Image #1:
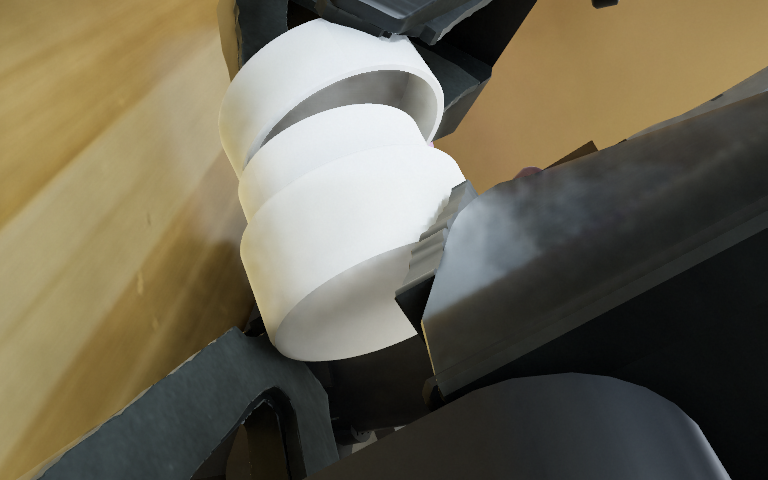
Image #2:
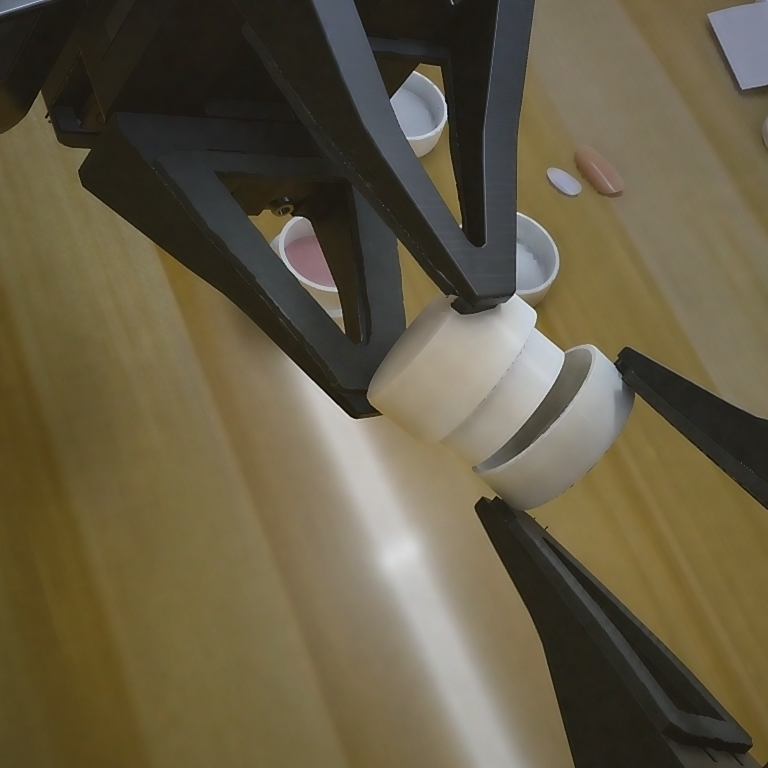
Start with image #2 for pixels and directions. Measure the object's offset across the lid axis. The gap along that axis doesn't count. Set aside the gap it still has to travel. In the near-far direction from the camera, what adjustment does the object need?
Move it nearer the camera.
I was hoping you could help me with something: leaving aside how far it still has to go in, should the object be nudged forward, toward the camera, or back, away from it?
forward
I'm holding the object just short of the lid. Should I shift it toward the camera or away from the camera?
I should shift it toward the camera.
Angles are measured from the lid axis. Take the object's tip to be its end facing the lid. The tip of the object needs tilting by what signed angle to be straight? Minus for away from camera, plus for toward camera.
-4°
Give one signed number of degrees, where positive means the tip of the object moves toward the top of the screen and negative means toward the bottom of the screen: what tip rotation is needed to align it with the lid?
-3
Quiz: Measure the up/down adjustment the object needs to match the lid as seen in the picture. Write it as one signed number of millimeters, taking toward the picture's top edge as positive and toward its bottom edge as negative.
+2 mm
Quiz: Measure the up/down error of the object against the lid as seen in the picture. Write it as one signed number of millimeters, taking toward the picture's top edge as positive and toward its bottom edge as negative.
-2 mm
